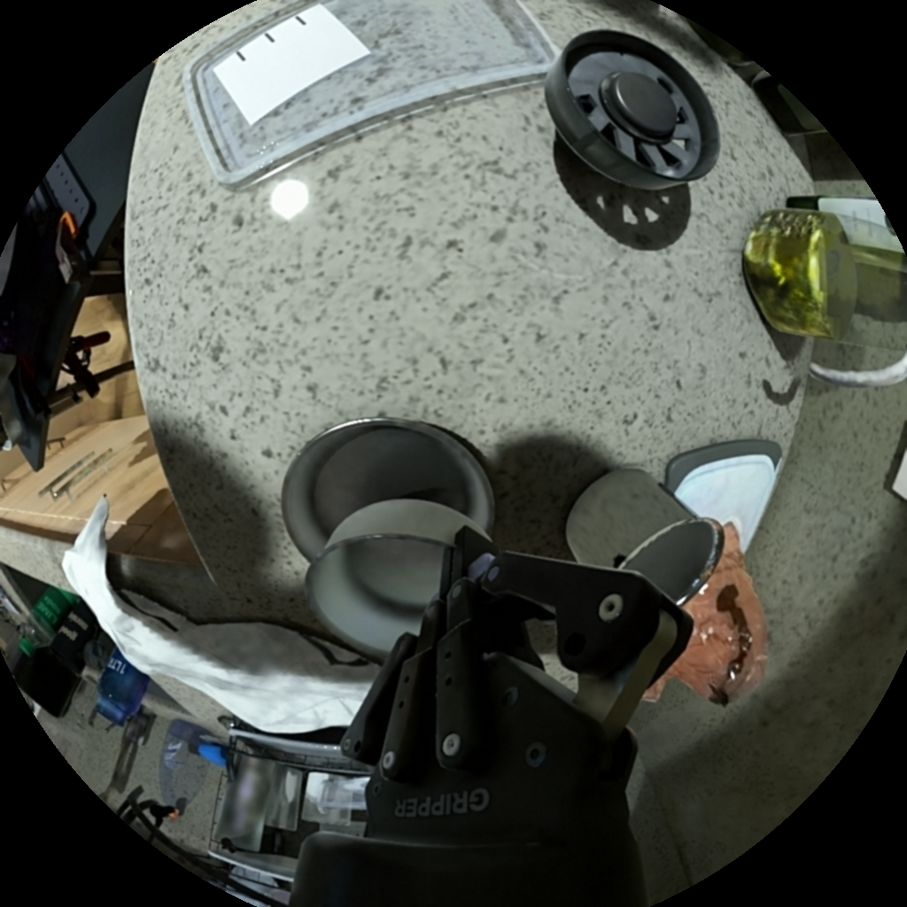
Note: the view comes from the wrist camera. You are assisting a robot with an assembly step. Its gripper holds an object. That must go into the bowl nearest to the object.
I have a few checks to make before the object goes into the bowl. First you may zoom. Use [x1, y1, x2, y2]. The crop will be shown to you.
[170, 260, 650, 740]
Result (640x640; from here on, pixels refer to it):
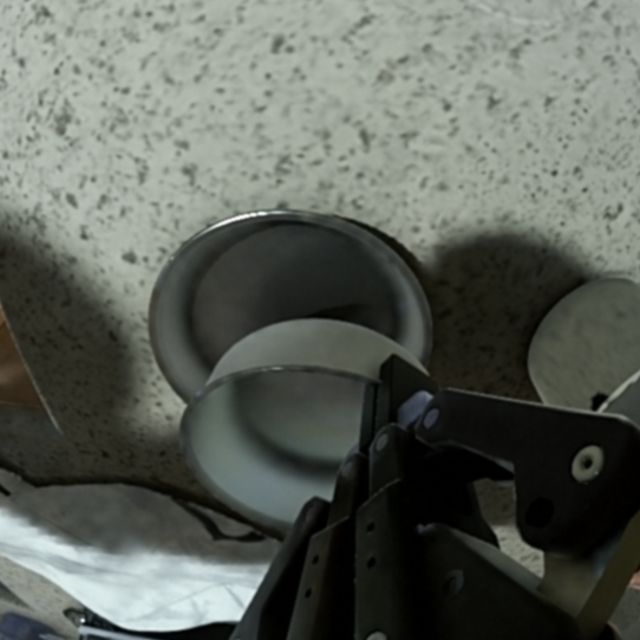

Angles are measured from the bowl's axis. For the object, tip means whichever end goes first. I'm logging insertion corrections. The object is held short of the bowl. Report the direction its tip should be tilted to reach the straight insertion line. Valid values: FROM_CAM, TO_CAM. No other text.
FROM_CAM

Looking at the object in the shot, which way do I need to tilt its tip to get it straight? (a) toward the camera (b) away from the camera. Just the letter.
b

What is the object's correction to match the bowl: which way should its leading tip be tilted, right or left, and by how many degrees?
Left, 7 degrees

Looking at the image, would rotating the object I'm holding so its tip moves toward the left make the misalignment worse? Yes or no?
No

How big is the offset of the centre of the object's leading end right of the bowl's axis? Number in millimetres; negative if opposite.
18.6

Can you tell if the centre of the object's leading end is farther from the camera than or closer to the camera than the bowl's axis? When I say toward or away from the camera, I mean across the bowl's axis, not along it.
farther

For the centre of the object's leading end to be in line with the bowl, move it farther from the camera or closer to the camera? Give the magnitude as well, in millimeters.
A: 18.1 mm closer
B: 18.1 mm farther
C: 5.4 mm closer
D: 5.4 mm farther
A

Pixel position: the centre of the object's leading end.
(326, 399)

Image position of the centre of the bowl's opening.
(287, 350)

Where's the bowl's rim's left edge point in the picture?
(154, 339)

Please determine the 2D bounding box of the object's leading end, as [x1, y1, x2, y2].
[229, 318, 426, 460]

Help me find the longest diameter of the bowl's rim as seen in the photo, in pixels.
272

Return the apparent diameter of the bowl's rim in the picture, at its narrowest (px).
222

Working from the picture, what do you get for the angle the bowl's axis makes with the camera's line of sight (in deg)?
37

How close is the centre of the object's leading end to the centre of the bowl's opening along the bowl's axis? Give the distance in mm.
12.1 mm

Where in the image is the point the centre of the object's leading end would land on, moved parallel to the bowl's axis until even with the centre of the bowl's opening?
(326, 382)

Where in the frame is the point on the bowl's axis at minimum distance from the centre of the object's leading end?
(285, 367)

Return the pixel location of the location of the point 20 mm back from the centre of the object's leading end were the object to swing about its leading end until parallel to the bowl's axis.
(327, 431)
